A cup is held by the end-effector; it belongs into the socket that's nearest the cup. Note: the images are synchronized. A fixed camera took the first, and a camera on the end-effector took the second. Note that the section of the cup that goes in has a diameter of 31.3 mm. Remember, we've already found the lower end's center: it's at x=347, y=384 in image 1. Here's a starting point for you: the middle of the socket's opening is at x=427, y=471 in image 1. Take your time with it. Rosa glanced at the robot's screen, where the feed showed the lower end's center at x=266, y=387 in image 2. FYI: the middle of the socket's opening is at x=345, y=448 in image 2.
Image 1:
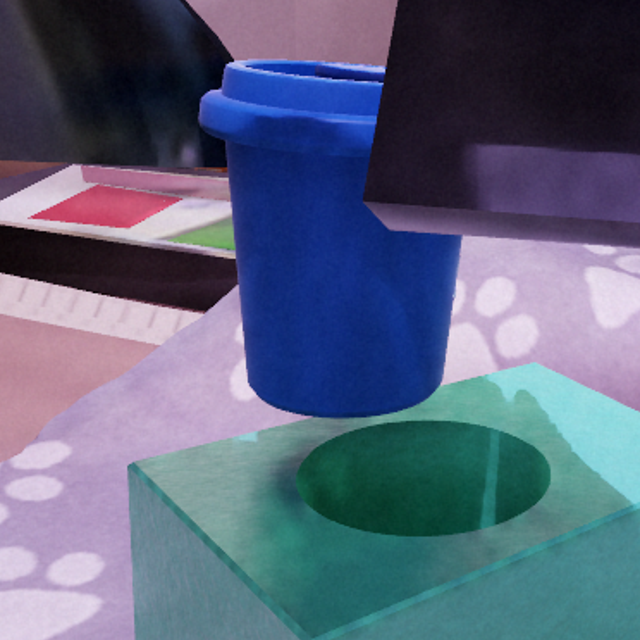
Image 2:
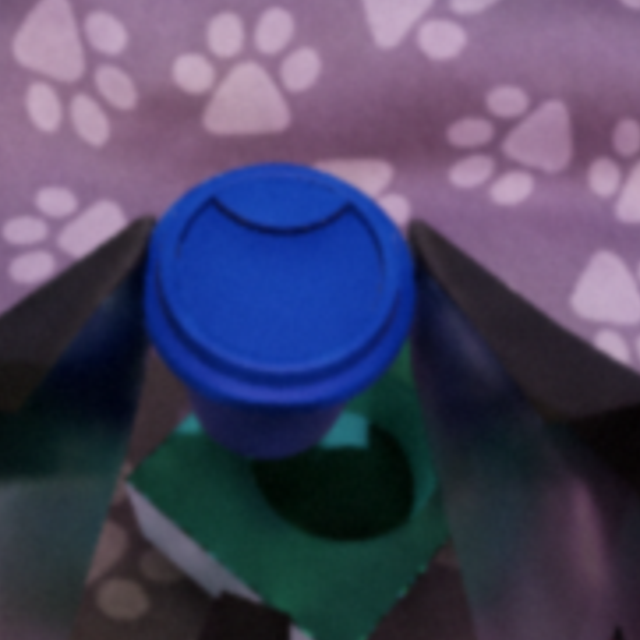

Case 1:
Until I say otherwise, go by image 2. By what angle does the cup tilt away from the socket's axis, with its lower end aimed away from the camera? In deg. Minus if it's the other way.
-1
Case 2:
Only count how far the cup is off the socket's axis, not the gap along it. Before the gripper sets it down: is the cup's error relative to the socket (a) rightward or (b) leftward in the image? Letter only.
b
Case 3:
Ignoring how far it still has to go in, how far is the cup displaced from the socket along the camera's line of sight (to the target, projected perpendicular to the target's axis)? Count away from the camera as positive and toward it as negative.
+5 mm
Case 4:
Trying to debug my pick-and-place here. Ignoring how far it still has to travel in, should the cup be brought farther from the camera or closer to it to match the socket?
Closer
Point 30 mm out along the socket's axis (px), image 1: x=435, y=262
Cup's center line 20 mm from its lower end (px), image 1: x=351, y=251
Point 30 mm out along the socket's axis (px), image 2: x=368, y=387
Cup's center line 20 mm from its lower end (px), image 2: x=271, y=339
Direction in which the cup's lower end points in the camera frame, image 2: [-0.03, 0.64, 0.77]
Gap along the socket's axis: 8 mm
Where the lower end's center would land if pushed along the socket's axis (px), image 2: x=264, y=403
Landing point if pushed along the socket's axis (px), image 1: x=347, y=434
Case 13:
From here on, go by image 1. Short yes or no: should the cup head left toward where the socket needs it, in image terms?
No
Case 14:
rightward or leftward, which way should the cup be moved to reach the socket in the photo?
rightward
